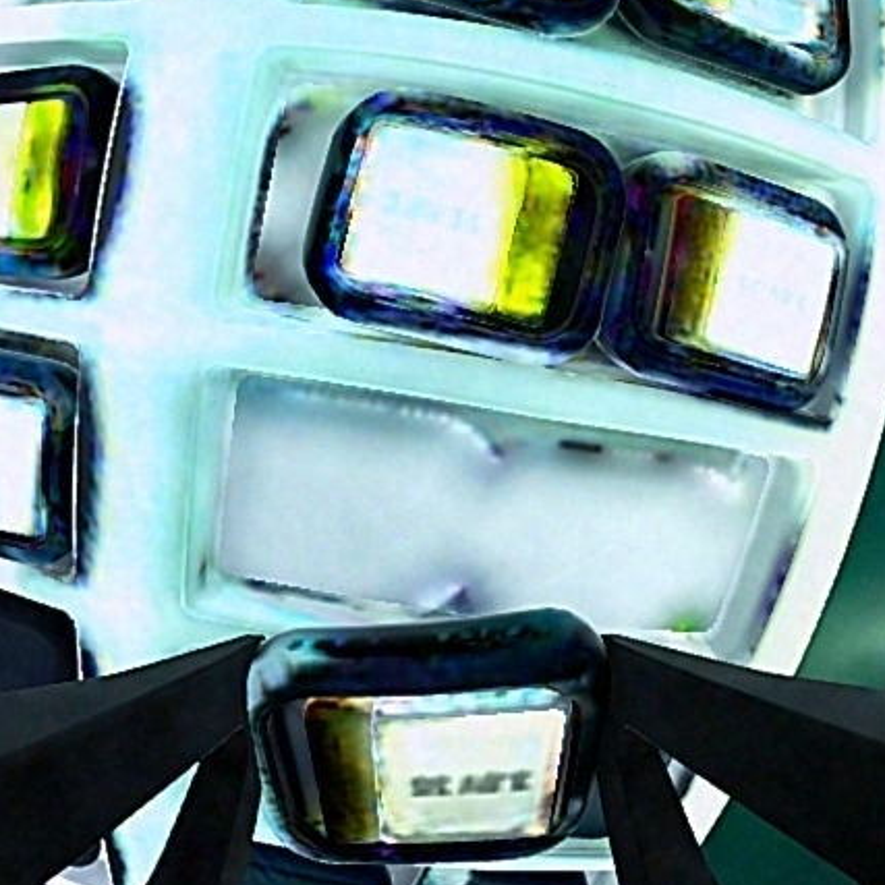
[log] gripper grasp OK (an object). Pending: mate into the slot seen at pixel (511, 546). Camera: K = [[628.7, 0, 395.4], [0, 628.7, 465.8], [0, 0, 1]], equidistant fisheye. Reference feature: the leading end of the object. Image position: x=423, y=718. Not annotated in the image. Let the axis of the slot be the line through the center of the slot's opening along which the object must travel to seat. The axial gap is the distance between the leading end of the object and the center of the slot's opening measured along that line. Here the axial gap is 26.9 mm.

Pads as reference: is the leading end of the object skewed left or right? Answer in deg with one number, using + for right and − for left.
0

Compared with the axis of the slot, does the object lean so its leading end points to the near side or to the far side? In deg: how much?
1 degree to the near side

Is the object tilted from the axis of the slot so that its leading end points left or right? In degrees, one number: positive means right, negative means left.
-1

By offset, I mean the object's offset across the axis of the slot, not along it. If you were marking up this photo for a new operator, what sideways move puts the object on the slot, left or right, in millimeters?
Right, 18.0 mm

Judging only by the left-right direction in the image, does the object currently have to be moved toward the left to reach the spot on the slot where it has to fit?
No

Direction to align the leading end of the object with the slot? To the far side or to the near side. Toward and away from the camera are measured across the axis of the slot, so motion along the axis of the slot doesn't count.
Near side

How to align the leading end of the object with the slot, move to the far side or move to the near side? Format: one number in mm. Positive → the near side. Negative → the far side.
13.4

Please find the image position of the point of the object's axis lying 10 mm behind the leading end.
x=424, y=764

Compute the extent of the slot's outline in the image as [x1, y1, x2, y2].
[183, 360, 821, 680]

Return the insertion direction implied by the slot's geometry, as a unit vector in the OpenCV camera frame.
[0.03, -0.28, 0.96]

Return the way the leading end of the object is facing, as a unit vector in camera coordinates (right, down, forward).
[0.02, -0.28, 0.96]

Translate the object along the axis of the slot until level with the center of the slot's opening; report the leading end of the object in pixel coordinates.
x=422, y=627
